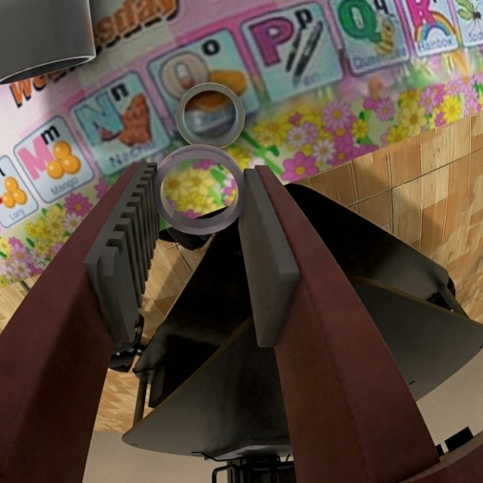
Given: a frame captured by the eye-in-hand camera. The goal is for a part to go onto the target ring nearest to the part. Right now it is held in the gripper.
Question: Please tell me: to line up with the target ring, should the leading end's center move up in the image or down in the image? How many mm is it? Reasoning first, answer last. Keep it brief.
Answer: Leading end at [199, 187], target ring at [210, 117]
Gap along the axis ≈ 31.4 mm
Pushed straight on, it lands at [201, 152]
Its miss has a component of 34.5 px down in the image
Scale that way ≈ 2.67 px/mm
Offset = 34.5 / 2.67 = 12.9 mm
Answer: up, 12.9 mm
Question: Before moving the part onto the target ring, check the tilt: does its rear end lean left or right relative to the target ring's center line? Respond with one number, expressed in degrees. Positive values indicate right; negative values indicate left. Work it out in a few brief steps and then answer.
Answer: Leading end at [199, 187]
10 mm back along its center line: [198, 205]
If it were straight, that would be at [198, 205]
The difference has a component of 0.2 px left
At about 4.3 px/mm, that's 0.2 / 4.3 = 0.0 mm
Its rear end leans asin(0.0 / 10) = 0° that way
Answer: 0
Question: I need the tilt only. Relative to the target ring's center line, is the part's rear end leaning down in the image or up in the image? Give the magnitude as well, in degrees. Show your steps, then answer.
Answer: Leading end at [199, 187]
10 mm back along its center line: [198, 205]
If it were straight, that would be at [198, 205]
The difference has a component of 0.4 px up in the image
At about 3.78 px/mm, that's 0.4 / 3.78 = 0.1 mm
Its rear end leans asin(0.1 / 10) = 1° that way, so its leading end points down in the image
Answer: up, 1 degree
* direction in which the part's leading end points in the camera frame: [0.01, -0.48, 0.88]
